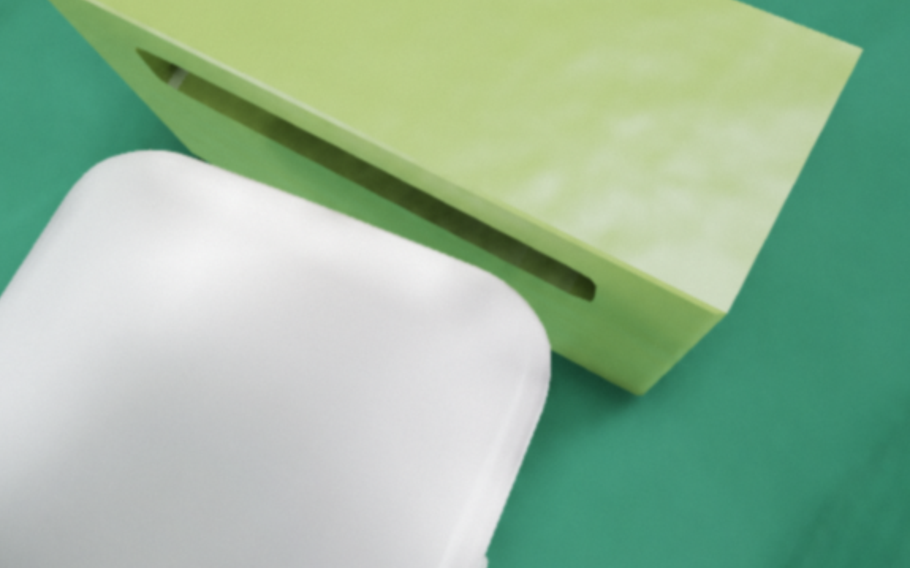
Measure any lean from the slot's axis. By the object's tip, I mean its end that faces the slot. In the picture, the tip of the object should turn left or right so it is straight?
right
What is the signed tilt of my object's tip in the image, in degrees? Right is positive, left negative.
-3°
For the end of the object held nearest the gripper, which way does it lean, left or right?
right
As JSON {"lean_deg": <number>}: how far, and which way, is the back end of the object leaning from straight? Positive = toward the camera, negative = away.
{"lean_deg": 12}
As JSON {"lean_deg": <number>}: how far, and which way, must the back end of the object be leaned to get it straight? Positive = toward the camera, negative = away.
{"lean_deg": -12}
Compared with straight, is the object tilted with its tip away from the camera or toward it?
It's tilted with its tip away from the camera.
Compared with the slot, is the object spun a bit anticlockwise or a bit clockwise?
anticlockwise
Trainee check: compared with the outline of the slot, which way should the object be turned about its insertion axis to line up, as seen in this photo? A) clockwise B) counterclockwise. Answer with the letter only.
A
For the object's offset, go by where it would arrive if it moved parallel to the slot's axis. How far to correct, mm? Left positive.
1.2 mm
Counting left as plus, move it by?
1.2 mm
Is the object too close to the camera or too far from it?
Too close
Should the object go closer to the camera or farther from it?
Farther
